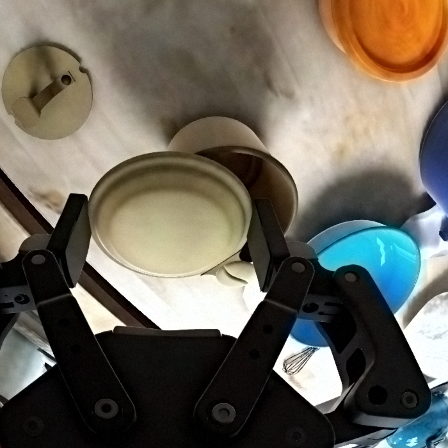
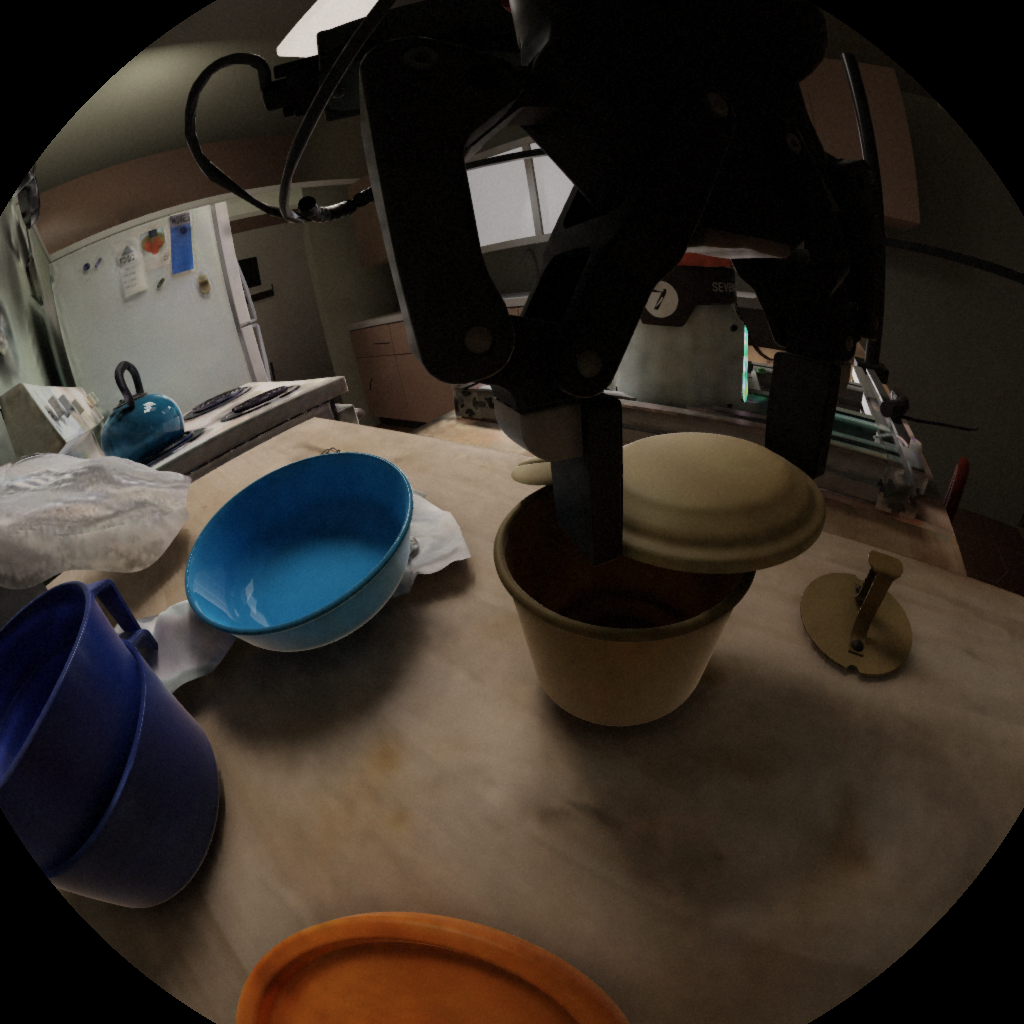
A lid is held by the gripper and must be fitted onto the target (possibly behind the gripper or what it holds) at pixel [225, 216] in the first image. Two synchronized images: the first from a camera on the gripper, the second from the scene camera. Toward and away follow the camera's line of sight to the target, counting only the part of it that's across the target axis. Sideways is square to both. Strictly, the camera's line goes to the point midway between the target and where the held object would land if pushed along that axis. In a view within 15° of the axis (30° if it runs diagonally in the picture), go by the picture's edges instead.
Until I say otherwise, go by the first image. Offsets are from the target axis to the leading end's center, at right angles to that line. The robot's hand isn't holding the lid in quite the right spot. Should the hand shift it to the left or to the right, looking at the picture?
It should shift it to the right.
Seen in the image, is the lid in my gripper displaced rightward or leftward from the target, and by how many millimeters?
Leftward, 26 mm
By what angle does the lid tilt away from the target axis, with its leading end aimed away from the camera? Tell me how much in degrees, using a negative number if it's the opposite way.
-4
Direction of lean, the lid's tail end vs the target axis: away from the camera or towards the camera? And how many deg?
4 degrees away
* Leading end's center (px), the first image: (169, 222)
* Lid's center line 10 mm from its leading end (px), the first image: (169, 238)
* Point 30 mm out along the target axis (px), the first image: (235, 262)
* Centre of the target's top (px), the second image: (626, 530)
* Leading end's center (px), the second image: (699, 492)
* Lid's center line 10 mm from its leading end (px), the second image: (700, 459)
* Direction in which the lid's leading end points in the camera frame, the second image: [0.16, 0.87, 0.47]
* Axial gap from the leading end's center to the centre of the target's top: 4 mm
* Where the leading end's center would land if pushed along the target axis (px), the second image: (697, 502)
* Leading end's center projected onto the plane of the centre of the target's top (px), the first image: (169, 218)
